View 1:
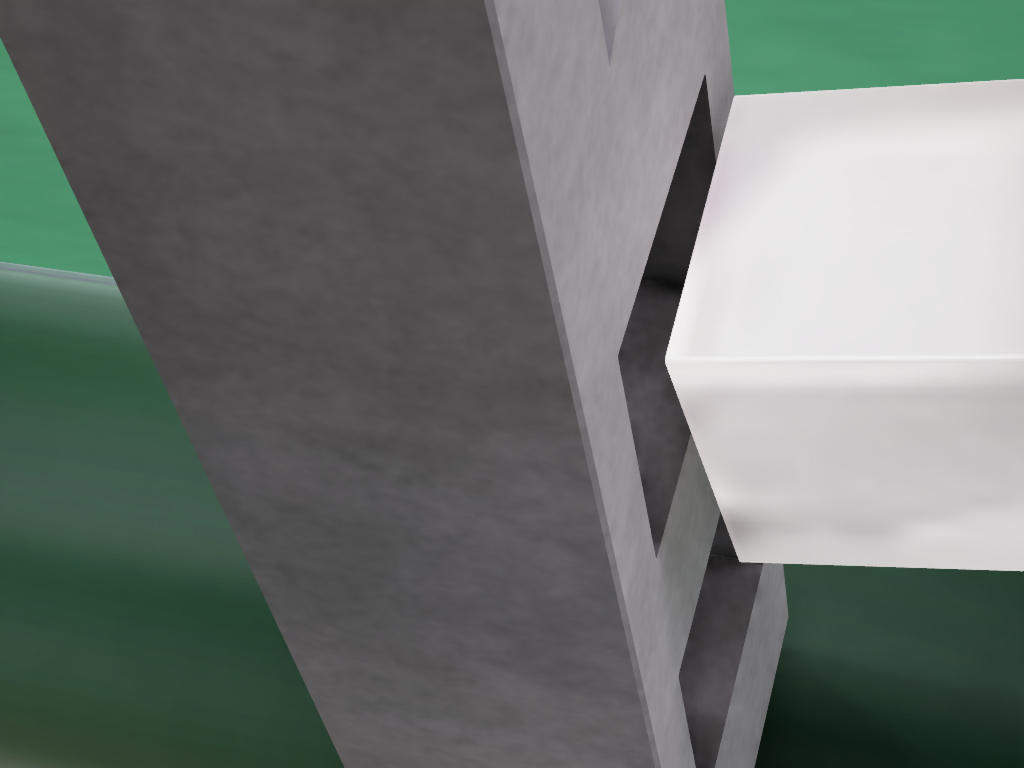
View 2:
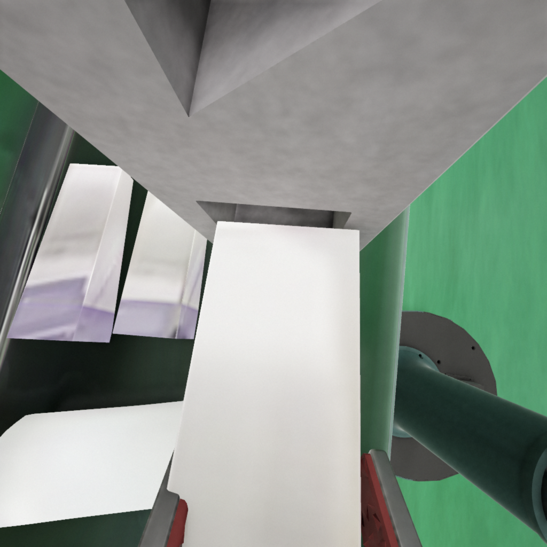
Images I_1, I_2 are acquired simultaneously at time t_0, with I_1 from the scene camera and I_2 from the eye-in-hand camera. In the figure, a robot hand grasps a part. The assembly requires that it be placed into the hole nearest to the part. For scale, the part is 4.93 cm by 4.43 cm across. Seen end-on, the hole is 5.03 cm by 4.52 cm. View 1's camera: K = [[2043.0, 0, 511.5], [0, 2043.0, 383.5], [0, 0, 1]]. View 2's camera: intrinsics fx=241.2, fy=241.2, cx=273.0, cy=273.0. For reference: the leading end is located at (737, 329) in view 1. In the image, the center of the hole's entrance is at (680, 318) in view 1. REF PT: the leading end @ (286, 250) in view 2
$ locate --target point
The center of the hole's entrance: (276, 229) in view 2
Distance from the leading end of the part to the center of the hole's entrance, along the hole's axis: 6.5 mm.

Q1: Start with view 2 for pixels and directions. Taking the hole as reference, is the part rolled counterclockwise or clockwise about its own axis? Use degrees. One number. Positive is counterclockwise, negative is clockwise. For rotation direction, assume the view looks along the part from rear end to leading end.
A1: -1
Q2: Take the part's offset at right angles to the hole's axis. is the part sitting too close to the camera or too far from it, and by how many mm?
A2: too far from the camera, 6 mm
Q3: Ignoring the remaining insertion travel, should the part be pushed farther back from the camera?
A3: No.
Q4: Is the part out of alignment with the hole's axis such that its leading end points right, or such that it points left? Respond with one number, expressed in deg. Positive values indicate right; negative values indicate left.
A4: -1
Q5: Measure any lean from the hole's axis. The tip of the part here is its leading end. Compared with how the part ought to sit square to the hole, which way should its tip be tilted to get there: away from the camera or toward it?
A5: Toward it
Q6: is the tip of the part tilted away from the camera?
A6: yes
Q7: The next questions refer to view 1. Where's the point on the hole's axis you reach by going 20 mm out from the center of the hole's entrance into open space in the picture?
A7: (824, 334)
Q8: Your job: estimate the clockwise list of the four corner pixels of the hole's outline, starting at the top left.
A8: (705, 72), (730, 288), (656, 559), (617, 356)
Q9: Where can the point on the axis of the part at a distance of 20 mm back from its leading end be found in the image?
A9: (878, 327)
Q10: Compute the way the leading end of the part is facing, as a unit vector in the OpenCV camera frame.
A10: [-0.92, 0.00, 0.38]
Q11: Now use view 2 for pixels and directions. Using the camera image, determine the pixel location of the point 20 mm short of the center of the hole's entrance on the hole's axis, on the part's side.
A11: (270, 278)
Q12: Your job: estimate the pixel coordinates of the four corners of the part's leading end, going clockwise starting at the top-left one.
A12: (216, 221), (360, 230), (334, 271), (239, 263)
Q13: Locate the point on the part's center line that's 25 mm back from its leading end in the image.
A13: (281, 308)
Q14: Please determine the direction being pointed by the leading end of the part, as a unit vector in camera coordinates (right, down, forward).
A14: [0.10, -0.95, 0.29]
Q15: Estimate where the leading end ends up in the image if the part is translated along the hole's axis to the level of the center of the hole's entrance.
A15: (288, 236)
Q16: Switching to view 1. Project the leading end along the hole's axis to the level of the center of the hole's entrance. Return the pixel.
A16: (692, 324)
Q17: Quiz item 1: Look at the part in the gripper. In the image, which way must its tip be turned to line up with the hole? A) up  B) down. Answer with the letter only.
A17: A
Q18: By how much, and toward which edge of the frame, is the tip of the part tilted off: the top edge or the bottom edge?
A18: 7° toward the bottom edge
